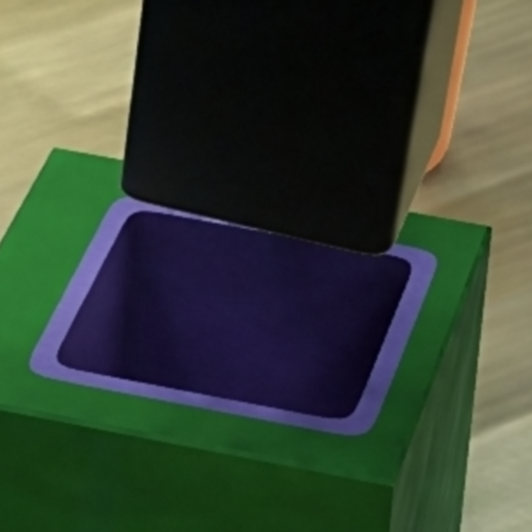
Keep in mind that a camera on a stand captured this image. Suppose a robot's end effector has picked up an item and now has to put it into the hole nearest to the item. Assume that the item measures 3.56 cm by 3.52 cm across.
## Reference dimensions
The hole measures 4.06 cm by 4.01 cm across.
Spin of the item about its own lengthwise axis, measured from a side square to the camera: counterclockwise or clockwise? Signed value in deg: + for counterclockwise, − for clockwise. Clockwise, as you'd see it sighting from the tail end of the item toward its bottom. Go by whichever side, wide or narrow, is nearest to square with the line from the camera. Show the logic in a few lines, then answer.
Across its bottom, its midline runs from [149, 136] to [416, 198]
Square to the camera, that would run from [145, 147] to [419, 187]
So it's rolled about 9° clockwise
So: -9
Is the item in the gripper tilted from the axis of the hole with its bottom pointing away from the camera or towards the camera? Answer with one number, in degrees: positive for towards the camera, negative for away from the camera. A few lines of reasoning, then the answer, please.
If it were straight, the item would be seen about 58° from end-on
It's seen about 59° from end-on
Its tail end leans 59 - 58 = 1° away from the camera, so its bottom points towards the camera
So: +1
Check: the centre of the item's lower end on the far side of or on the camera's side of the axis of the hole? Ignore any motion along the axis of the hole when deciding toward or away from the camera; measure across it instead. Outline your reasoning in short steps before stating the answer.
Bottom at [282, 167], hole at [237, 311]
Gap along the axis ≈ 27.7 mm
Pushed straight in, it lands at [270, 343]
Its miss has a component of 30.0 px towards the camera
Scale that way ≈ 4.24 px/mm
Offset = 30.0 / 4.24 = 7.1 mm
So: Camera's side
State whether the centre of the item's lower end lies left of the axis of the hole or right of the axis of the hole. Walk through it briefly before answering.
Bottom at [282, 167], hole at [237, 311]
Gap along the axis ≈ 27.7 mm
Pushed straight in, it lands at [270, 343]
Its miss has a component of 34.7 px right
Scale that way ≈ 7.5 px/mm
Offset = 34.7 / 7.5 = 4.6 mm
So: Right
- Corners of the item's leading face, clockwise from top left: [184, 73], [444, 133], [387, 267], [113, 202]
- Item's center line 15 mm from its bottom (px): [297, 66]
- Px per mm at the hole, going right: 7.5
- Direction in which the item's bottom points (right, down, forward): [-0.10, 0.83, 0.55]
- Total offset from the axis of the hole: 8.5 mm
